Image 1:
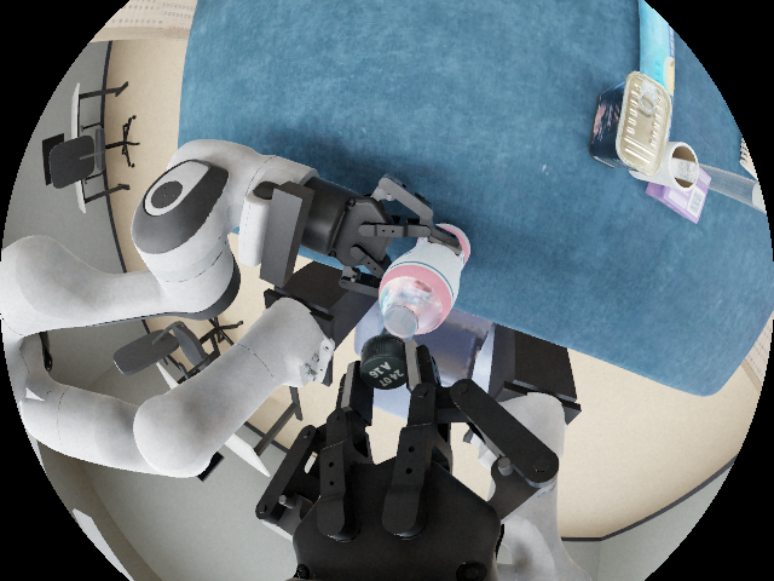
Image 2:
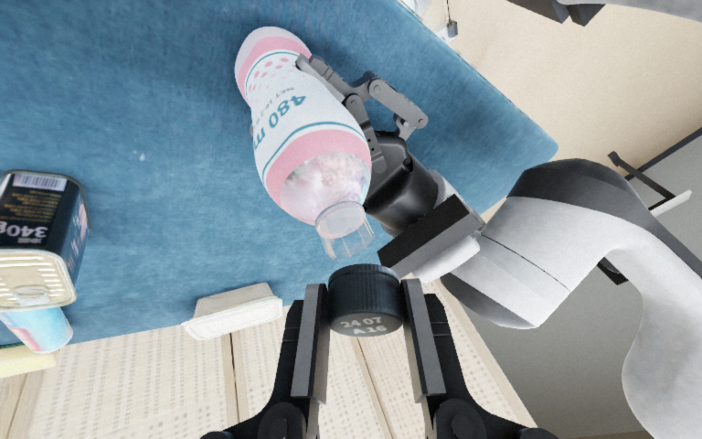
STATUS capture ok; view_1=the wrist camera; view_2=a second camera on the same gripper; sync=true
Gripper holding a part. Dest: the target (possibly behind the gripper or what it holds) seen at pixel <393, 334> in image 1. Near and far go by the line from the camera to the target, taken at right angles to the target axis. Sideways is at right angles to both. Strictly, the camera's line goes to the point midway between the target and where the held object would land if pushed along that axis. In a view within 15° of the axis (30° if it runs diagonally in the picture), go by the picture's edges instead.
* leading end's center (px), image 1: (385, 353)
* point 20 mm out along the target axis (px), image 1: (381, 352)
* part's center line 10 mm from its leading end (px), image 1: (385, 364)
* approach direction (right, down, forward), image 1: [0.37, -0.45, 0.81]
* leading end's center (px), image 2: (363, 282)
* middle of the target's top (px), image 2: (351, 245)
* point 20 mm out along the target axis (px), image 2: (368, 282)
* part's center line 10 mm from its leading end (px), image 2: (364, 304)
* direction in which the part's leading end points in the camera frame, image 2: [0.00, -0.74, 0.67]
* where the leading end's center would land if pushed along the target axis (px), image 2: (347, 245)
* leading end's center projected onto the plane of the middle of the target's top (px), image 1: (396, 335)
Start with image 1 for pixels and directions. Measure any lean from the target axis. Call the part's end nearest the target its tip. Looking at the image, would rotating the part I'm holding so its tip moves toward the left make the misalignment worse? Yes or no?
Yes
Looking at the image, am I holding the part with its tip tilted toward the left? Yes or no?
Yes
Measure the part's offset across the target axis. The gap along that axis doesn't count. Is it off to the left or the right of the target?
right
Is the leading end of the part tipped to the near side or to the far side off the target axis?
far side
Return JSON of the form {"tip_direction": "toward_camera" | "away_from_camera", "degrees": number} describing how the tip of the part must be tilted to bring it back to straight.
{"tip_direction": "toward_camera", "degrees": 10}
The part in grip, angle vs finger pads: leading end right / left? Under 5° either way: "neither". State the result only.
neither
